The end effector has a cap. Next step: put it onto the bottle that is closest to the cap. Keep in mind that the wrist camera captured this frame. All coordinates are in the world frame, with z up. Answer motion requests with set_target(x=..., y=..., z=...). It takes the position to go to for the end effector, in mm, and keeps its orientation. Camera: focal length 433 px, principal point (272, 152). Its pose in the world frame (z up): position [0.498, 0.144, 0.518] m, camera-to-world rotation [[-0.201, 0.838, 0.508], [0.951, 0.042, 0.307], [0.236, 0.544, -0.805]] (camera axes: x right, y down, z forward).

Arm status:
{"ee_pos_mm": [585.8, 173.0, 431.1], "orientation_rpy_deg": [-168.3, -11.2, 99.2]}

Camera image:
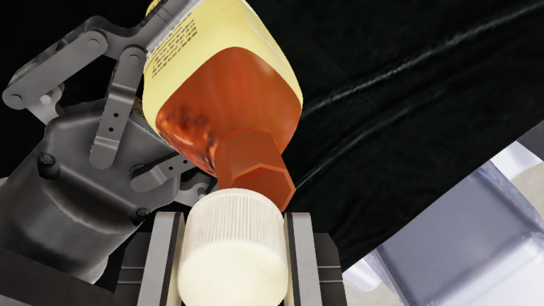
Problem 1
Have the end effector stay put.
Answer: set_target(x=585.8, y=173.0, z=431.1)
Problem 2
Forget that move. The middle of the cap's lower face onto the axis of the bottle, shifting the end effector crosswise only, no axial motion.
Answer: set_target(x=577.9, y=180.7, z=431.1)
